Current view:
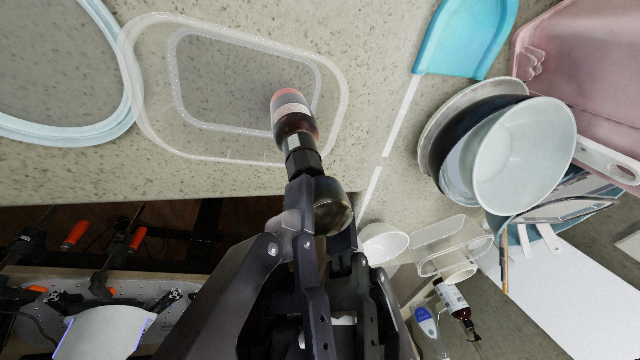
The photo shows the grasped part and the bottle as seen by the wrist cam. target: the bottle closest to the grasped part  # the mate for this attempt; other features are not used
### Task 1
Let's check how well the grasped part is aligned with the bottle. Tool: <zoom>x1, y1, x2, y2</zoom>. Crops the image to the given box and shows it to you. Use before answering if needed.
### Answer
<zoom>270, 130, 370, 230</zoom>
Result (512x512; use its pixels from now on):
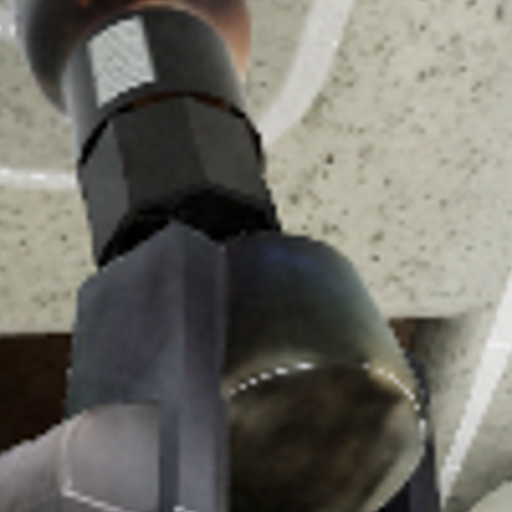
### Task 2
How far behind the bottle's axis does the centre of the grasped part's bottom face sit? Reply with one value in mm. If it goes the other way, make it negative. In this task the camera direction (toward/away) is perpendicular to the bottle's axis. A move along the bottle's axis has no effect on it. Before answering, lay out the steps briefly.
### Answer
Leading end at (250, 329), bottle at (195, 261)
Gap along the axis ≈ 11.9 mm
Pushed straight on, it lands at (233, 272)
Its miss has a component of 21.3 px away from the viewer
Scale that way ≈ 5.14 px/mm
Offset = 21.3 / 5.14 = 4.1 mm
So: 4.1
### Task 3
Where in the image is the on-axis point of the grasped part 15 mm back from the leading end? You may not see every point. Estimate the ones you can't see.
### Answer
(280, 406)
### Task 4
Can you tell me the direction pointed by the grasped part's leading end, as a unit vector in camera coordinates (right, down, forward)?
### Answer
[-0.26, -0.59, 0.76]
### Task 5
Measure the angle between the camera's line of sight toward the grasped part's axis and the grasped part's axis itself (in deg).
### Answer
44°
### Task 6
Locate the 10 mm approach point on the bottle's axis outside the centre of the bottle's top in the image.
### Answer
(208, 308)
